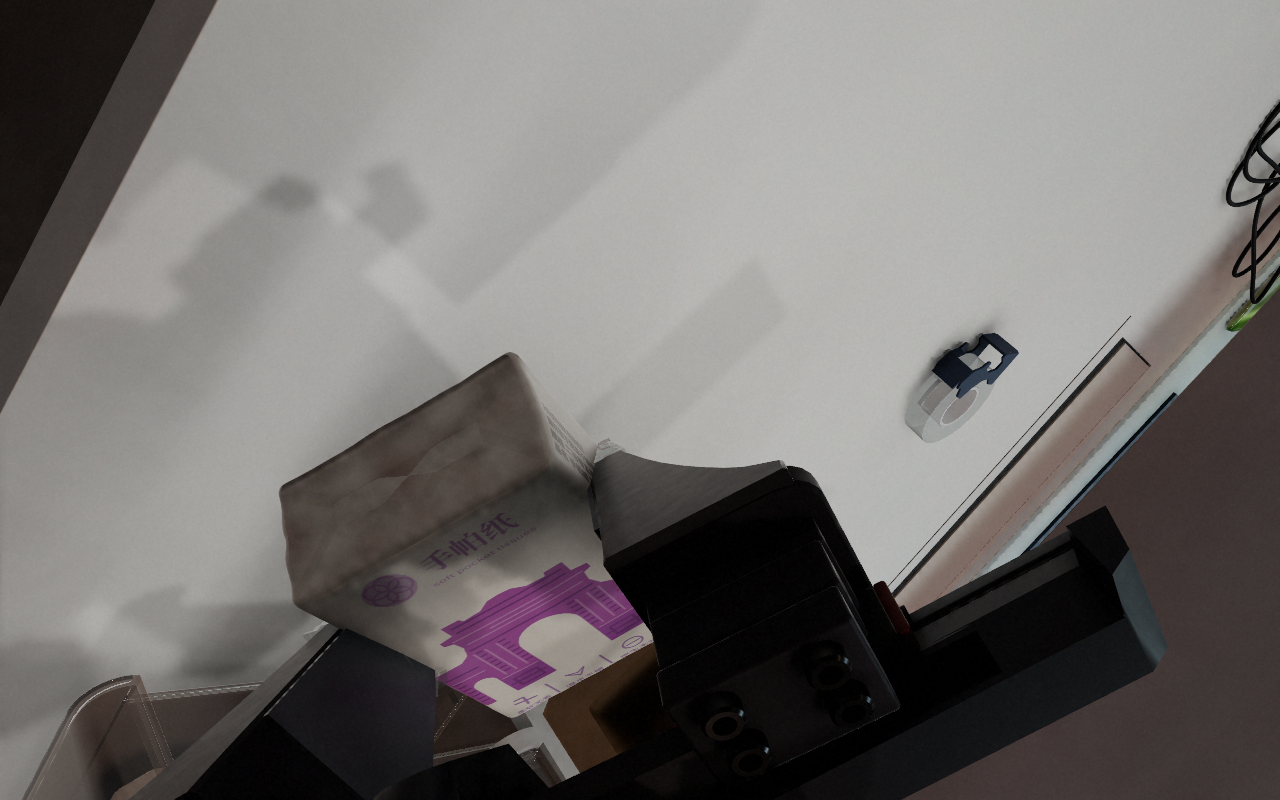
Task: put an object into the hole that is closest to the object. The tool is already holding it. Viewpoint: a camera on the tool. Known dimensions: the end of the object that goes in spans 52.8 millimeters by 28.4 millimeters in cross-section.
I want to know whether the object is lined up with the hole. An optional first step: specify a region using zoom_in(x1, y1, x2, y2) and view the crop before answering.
zoom_in(210, 100, 910, 800)
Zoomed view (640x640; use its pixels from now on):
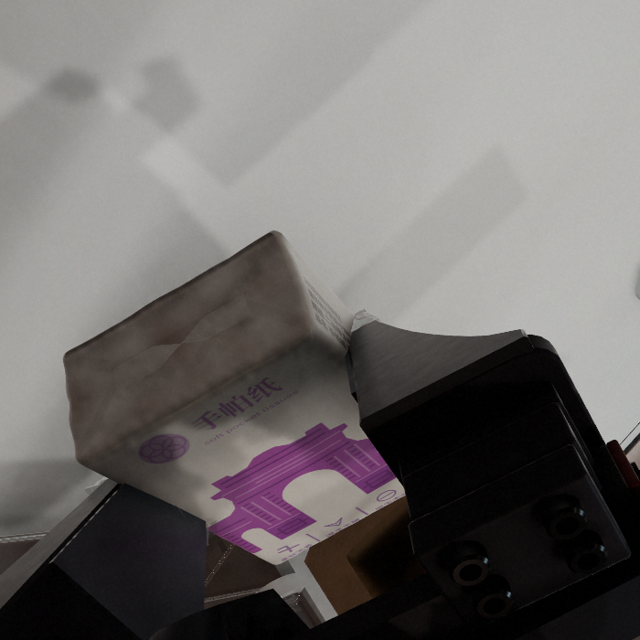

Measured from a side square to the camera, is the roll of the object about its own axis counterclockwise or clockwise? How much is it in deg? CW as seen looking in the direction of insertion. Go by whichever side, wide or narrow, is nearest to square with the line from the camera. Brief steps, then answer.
Across its leading end, its midline runs from [261, 523] to [436, 426]
Square to the camera, that would run from [284, 561] to [409, 393]
So it's rolled about 29° clockwise
Final answer: 29° clockwise

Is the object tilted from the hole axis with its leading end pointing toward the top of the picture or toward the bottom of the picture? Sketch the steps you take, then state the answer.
Leading end at [348, 475]
50 mm back along its center line: [247, 397]
If it were straight, that would be at [246, 423]
The difference has a component of 23.8 px toward the top of the picture
At about 4.85 px/mm, that's 23.8 / 4.85 = 4.9 mm
Its rear end leans asin(4.9 / 50) = 6° that way, so its leading end points toward the bottom of the picture
Final answer: Down

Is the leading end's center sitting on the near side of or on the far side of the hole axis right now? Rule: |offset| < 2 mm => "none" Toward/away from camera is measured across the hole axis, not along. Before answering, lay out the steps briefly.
Leading end at [348, 475], hole at [427, 535]
Gap along the axis ≈ 77.0 mm
Pushed straight in, it lands at [448, 527]
Its miss has a component of 15.9 px to the near side
Scale that way ≈ 2.87 px/mm
Offset = 15.9 / 2.87 = 5.5 mm
Final answer: Near side

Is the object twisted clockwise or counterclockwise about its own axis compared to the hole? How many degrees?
14° clockwise

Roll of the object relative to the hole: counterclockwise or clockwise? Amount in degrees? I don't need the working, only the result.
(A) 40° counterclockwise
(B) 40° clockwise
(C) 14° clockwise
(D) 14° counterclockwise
C

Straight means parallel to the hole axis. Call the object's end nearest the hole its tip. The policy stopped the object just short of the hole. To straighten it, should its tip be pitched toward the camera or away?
Its tip should be pitched away from the camera.

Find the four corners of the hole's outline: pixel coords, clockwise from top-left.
[343, 554], [461, 447], [516, 514], [392, 627]

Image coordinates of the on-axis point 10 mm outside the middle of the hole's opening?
[416, 530]

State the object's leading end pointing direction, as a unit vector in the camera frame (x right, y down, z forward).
[0.39, 0.50, 0.77]

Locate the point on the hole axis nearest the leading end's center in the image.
[322, 486]
